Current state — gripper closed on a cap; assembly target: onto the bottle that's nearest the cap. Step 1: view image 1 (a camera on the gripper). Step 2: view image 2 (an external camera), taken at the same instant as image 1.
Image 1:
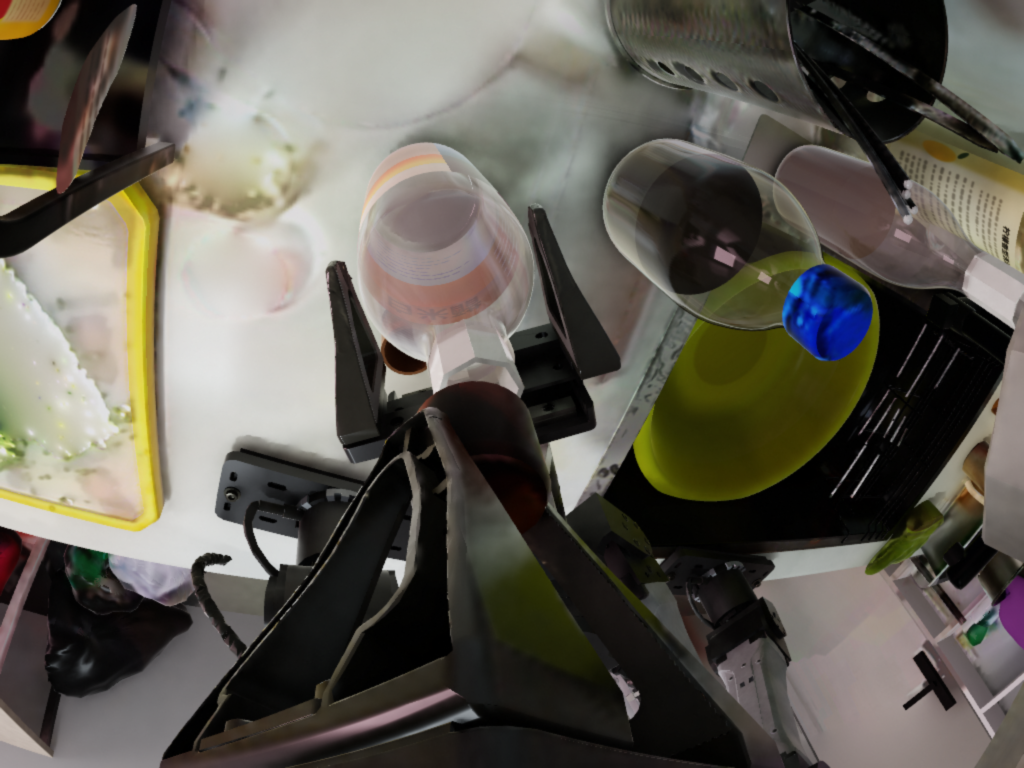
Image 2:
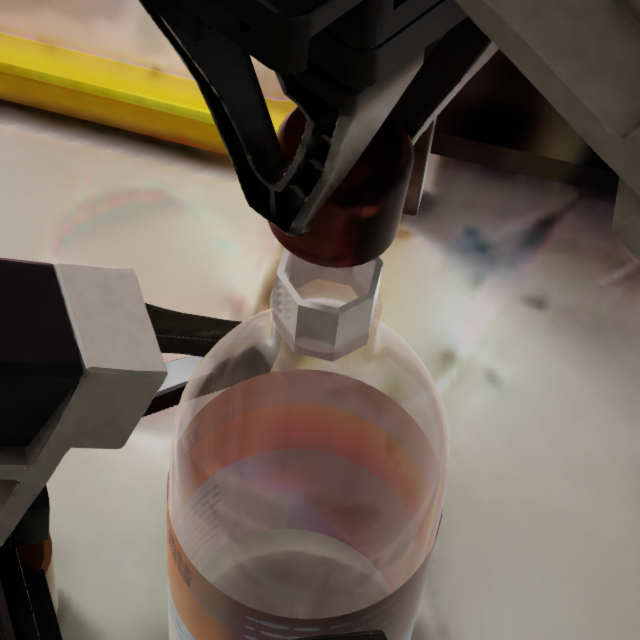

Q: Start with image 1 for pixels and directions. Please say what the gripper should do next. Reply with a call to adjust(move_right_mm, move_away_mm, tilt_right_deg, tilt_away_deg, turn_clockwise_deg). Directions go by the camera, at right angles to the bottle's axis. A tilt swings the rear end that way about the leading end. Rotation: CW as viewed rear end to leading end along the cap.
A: adjust(4.2, 0.8, 3, 4, 0)
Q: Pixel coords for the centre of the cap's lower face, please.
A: (472, 434)
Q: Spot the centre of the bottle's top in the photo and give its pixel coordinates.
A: (480, 395)
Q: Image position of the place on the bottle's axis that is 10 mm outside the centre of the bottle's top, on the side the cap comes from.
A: (487, 419)
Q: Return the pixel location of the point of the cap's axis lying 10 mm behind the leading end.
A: (476, 461)
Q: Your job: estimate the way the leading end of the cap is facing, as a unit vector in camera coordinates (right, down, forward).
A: [-0.15, -0.50, 0.85]
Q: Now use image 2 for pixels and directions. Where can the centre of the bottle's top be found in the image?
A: (330, 268)
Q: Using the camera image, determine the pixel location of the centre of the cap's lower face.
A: (332, 213)
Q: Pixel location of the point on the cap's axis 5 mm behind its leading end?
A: (335, 198)
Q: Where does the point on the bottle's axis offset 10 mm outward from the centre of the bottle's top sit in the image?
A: (333, 242)
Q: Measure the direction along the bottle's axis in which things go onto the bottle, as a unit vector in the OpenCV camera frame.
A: [-0.06, 0.51, 0.86]
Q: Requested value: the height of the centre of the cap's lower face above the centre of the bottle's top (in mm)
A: 14.6 mm
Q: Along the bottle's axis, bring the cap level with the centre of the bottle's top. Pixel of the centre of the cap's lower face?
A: (328, 250)
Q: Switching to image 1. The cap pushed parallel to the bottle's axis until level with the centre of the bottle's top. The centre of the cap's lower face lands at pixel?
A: (463, 397)
